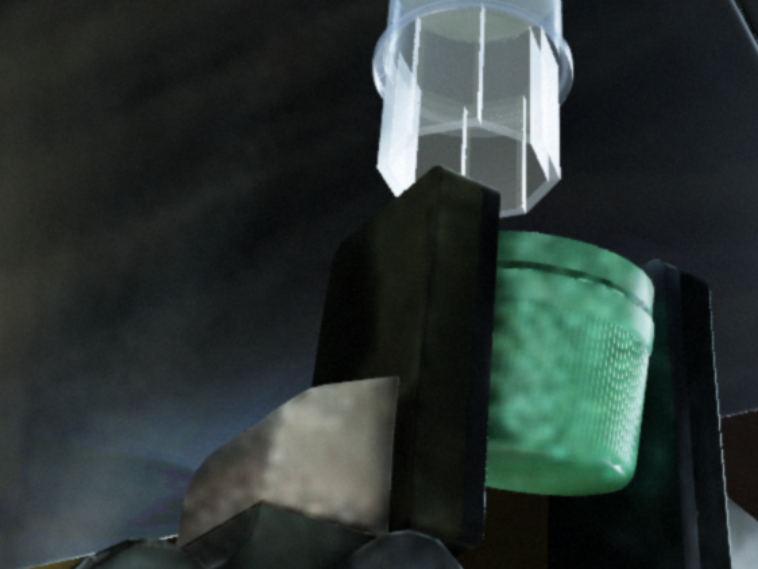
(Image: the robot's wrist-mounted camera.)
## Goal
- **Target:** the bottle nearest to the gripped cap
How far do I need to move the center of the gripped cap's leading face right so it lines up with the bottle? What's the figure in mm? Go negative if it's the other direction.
-8
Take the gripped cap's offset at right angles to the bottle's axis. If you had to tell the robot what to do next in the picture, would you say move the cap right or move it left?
I'd say move it left.
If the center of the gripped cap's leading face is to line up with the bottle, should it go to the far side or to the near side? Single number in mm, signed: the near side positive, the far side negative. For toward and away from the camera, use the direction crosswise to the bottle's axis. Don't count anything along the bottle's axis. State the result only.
3
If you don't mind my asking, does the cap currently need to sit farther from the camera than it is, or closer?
closer
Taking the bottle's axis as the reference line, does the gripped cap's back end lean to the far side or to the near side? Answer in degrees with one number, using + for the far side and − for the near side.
10
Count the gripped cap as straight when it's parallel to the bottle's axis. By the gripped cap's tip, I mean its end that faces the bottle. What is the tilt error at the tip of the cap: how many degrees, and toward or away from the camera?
10° toward the camera
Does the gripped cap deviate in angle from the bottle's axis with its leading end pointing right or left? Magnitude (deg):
Right, 9 degrees
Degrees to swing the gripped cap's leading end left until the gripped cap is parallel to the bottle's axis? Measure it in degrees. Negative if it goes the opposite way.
9
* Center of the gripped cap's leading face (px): (541, 276)
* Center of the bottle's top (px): (469, 173)
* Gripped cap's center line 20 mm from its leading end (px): (512, 459)
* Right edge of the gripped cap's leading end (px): (653, 293)
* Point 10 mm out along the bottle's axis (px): (466, 248)
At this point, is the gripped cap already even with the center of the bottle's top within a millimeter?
No
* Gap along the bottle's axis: 12 mm
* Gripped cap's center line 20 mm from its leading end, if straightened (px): (543, 450)
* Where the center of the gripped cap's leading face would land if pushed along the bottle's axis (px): (540, 189)
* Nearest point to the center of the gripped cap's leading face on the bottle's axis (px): (466, 261)
